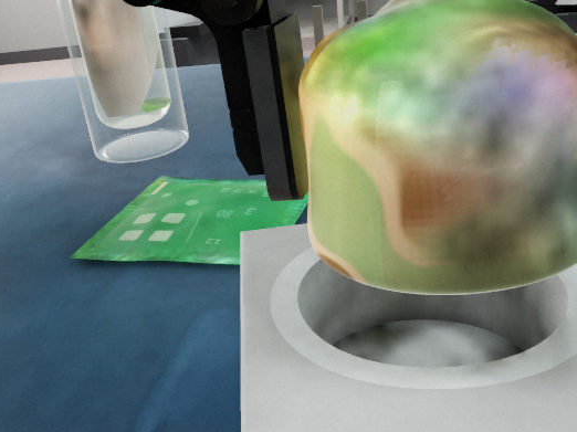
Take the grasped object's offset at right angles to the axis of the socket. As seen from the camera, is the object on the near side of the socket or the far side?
near

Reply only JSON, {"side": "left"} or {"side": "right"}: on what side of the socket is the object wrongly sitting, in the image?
{"side": "right"}

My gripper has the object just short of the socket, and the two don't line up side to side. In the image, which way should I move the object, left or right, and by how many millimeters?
Left, 5 mm

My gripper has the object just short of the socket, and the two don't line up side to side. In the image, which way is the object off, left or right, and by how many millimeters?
Right, 5 mm

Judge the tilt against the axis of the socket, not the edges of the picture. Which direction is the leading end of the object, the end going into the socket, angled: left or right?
right

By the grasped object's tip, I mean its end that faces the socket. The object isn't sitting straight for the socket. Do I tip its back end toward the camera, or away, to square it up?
Toward
